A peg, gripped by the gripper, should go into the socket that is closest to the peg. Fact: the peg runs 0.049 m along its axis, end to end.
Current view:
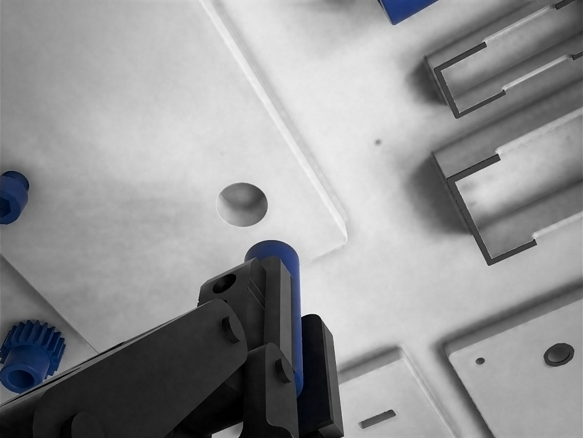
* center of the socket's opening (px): [241, 205]
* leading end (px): [271, 262]
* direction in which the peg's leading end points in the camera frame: [-0.01, -0.52, 0.85]
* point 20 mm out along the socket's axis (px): [240, 238]
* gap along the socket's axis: 30.1 mm
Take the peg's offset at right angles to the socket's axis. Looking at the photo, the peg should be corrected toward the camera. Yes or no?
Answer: Yes
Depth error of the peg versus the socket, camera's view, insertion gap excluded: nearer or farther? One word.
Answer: farther
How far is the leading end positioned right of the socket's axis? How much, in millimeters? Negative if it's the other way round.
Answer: 9.5
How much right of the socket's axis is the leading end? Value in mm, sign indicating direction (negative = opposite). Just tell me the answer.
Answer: 9.5
